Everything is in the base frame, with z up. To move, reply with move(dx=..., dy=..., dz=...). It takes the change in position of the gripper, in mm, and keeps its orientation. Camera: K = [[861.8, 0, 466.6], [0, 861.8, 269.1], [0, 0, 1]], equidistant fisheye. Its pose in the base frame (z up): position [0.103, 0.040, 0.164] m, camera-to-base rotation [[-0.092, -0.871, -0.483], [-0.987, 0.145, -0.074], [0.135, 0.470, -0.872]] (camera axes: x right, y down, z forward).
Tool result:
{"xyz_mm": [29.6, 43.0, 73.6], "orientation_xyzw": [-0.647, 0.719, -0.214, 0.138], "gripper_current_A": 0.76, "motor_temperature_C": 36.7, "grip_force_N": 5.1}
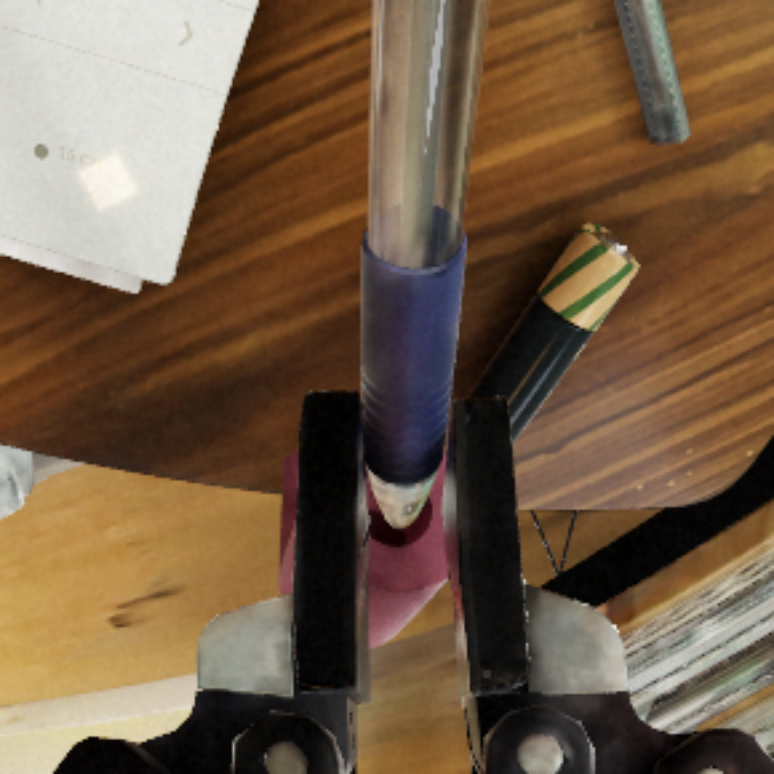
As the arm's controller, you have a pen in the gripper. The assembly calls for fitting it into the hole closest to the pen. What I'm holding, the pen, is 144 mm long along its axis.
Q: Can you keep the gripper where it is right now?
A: move(dx=0.0, dy=0.0, dz=0.0)
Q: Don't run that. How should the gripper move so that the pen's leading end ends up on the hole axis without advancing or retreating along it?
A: move(dx=1.3, dy=-0.4, dz=-3.1)
